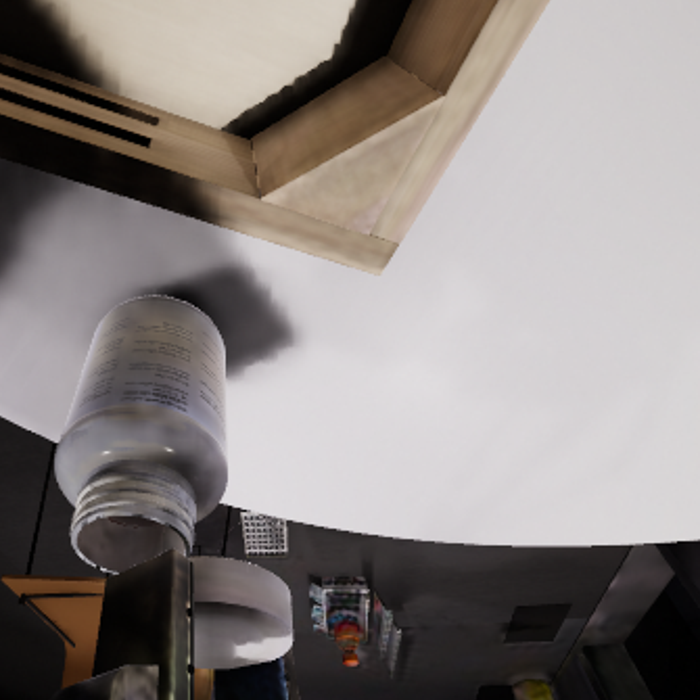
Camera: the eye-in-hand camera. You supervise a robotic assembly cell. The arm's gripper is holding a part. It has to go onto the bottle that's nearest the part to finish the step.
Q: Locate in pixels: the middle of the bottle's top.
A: (131, 547)

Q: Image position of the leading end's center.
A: (210, 597)

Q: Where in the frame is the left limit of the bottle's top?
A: (70, 542)

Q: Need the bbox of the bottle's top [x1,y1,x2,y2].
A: [70, 512, 190, 577]

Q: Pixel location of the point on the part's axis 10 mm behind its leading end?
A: (209, 636)

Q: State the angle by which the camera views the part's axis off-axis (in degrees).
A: 64°

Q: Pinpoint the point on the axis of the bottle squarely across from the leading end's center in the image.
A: (123, 601)

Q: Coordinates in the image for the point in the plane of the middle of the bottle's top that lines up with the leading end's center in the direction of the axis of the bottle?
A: (211, 542)

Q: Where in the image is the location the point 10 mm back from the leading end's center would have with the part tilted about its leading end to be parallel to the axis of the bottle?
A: (210, 636)

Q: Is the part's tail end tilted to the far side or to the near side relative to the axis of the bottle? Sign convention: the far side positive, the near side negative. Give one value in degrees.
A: 0

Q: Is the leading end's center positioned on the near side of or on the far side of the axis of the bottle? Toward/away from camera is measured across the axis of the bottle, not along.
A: Near side

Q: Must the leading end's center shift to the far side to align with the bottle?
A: Yes
